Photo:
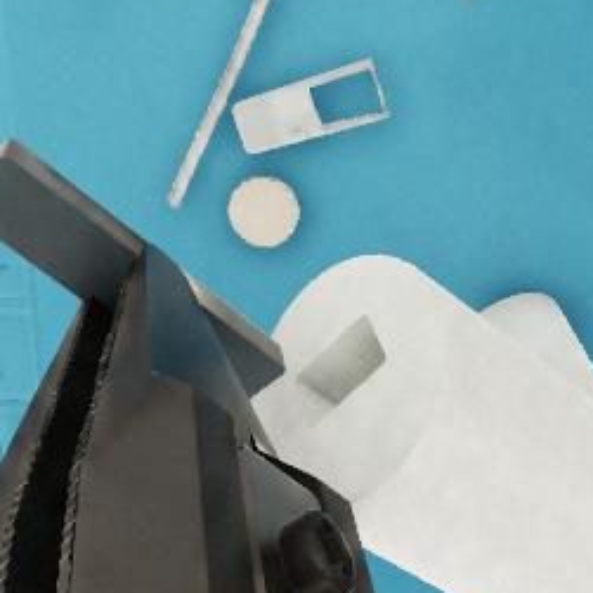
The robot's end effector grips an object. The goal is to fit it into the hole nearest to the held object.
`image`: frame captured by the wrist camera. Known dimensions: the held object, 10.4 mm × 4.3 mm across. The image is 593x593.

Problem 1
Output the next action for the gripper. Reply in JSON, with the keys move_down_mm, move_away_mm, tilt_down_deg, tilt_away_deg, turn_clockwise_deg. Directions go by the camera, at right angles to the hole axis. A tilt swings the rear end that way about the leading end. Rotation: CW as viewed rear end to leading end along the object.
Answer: {"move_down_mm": -6.7, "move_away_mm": -4.7, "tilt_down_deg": 4, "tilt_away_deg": 3, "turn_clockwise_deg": -4}
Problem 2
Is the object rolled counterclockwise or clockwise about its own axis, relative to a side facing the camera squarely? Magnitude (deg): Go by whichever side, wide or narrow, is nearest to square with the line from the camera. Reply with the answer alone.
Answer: 34° clockwise
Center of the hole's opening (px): (338, 369)
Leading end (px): (259, 379)
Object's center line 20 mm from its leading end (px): (158, 304)
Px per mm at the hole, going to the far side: 5.0
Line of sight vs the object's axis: 51°
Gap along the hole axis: 7.4 mm
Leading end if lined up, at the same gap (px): (300, 345)
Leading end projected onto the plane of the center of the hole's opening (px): (297, 402)
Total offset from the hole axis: 8.1 mm
